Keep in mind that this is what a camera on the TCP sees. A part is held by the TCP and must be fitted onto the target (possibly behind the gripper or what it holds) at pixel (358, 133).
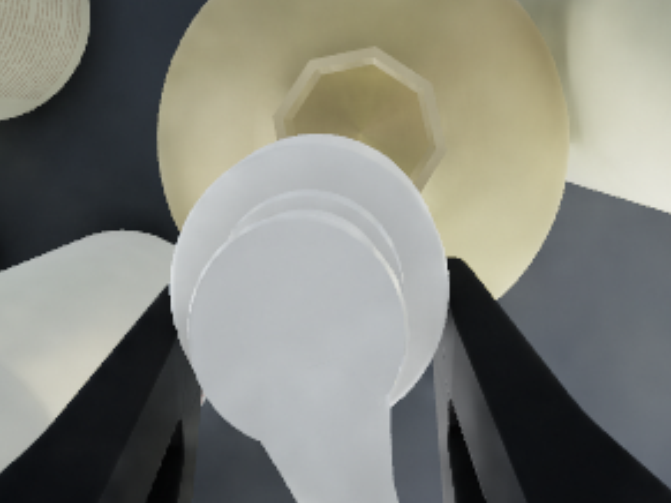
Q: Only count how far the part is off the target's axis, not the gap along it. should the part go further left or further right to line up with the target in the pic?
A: further right
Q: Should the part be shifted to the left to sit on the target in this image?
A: No
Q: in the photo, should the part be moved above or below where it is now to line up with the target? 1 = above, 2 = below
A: 1
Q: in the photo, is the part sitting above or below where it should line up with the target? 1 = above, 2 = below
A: 2
